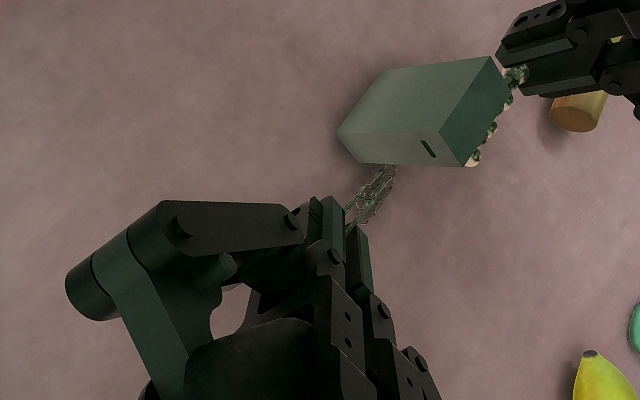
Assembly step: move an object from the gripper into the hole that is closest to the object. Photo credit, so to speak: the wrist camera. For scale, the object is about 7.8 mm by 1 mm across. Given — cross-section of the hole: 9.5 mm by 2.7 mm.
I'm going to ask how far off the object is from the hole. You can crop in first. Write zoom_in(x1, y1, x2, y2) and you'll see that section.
zoom_in(310, 90, 490, 270)
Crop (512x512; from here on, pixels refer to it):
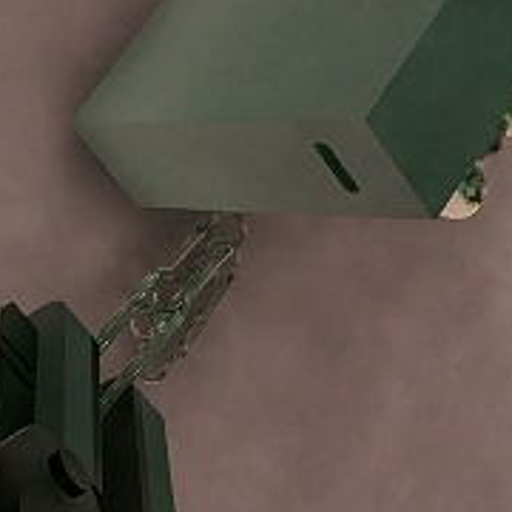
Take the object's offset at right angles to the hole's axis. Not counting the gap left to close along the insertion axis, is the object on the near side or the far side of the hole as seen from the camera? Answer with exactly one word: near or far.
near
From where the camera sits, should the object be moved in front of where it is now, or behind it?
behind
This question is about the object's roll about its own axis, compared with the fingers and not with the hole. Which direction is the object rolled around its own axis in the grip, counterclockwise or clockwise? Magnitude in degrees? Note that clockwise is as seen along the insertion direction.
Clockwise, 4 deg
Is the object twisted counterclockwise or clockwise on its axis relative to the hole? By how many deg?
Counterclockwise, 4 deg
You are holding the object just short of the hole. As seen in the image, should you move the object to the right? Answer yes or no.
Yes
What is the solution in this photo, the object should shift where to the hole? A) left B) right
B
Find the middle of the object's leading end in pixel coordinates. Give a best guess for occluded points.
(182, 277)
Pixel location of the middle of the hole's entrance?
(337, 168)
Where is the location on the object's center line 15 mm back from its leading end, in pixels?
(111, 364)
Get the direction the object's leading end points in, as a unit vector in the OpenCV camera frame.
[0.60, -0.71, 0.37]
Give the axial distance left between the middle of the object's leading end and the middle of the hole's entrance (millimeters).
26.9 mm
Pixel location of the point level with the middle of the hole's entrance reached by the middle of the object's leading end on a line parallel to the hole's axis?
(292, 120)
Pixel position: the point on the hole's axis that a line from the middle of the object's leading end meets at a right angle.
(230, 324)
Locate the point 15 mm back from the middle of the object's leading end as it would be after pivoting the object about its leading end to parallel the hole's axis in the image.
(116, 370)
